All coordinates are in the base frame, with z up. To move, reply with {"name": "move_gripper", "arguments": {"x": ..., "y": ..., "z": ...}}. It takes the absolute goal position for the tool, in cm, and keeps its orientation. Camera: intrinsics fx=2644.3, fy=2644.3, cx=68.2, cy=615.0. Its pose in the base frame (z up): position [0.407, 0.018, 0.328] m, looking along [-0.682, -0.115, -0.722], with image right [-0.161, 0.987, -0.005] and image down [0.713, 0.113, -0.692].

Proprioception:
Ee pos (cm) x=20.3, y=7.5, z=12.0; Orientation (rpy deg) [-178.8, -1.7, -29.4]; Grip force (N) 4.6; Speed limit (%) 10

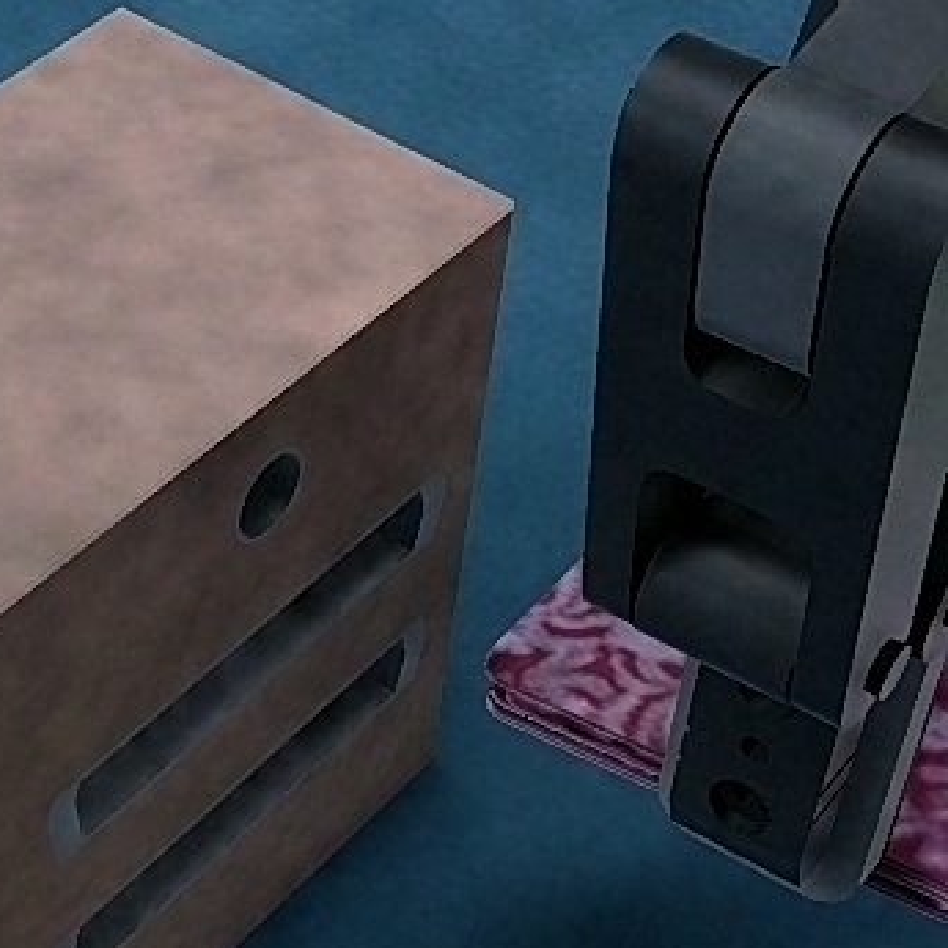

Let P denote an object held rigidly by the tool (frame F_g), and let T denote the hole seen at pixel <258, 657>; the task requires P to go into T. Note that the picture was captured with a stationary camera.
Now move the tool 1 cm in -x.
{"name": "move_gripper", "arguments": {"x": 19.3, "y": 7.5, "z": 12.0}}
